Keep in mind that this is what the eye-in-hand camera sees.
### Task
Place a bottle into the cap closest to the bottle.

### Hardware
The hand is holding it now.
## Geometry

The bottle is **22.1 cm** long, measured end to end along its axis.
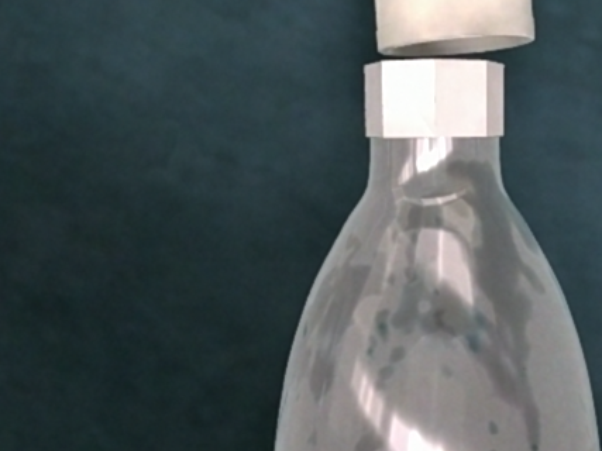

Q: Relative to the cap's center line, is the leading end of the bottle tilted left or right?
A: Right

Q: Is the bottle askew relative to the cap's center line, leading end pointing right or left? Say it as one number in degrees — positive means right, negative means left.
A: 4

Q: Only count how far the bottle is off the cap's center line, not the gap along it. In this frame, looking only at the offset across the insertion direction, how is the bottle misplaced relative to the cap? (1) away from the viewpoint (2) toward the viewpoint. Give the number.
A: 2
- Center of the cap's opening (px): [456, 46]
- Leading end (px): [434, 64]
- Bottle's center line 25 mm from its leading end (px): [435, 193]
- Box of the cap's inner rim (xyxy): [388, 36, 524, 55]
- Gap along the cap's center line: 4.2 mm
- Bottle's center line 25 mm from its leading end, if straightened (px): [443, 193]
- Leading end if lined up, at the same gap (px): [457, 67]
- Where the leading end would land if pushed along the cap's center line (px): [432, 42]
